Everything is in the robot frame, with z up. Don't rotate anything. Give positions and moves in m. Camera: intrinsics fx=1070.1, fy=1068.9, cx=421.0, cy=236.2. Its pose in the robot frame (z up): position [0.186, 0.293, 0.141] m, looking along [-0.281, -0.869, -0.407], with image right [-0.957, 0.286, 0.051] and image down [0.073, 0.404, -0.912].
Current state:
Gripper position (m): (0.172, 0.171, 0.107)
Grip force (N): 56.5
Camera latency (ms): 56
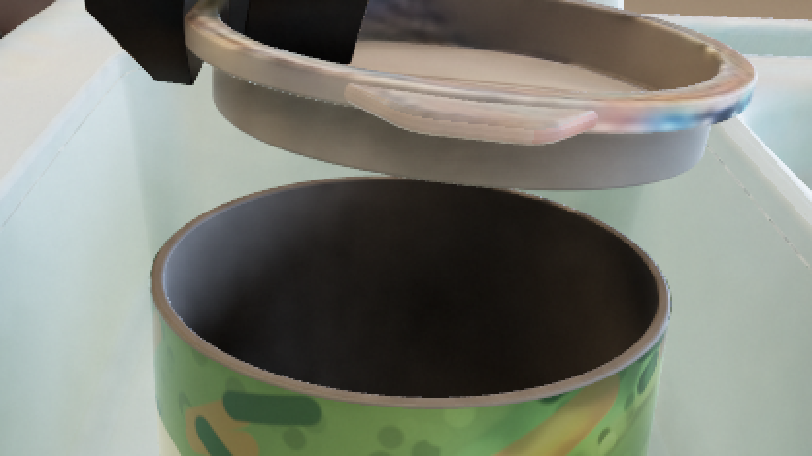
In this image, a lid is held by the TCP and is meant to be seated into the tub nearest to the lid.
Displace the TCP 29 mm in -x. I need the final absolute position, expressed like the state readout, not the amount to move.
(0.143, 0.171, 0.107)
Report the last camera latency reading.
56 ms
